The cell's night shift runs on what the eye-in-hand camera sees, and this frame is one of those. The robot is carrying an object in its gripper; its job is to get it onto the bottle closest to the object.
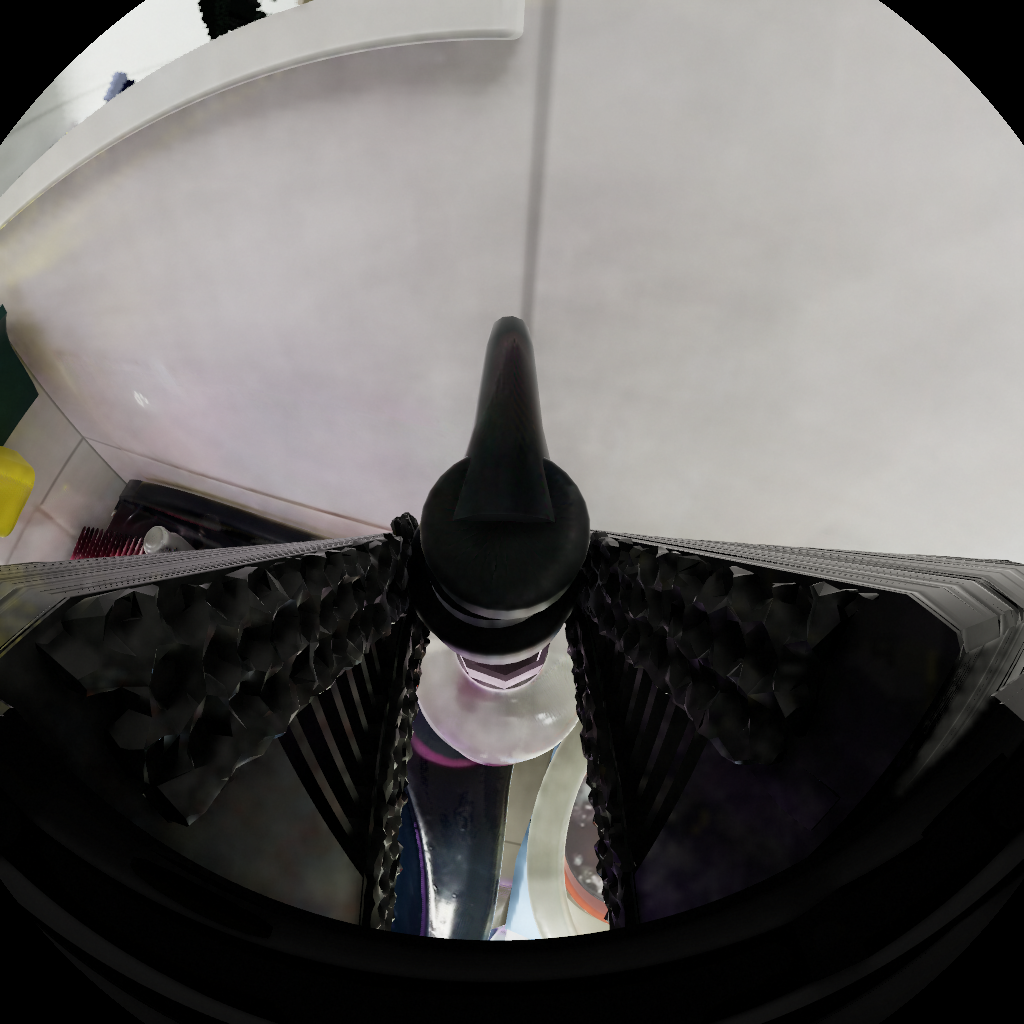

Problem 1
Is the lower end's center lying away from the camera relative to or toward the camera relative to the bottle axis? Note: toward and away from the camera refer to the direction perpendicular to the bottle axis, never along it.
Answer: Away
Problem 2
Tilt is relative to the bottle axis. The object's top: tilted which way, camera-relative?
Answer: Toward the camera.
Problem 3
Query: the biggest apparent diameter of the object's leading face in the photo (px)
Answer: 149 px
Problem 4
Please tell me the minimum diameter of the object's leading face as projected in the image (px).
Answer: 146 px
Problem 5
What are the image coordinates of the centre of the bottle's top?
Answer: (502, 629)
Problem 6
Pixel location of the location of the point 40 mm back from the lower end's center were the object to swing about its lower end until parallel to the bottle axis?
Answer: (497, 471)
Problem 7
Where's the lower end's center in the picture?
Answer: (495, 588)
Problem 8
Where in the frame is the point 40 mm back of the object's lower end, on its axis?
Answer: (490, 511)
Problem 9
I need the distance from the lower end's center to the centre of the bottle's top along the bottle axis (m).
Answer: 0.0199 m
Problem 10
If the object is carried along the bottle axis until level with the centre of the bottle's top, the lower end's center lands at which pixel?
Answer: (495, 616)
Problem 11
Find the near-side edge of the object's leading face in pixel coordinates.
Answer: (492, 664)
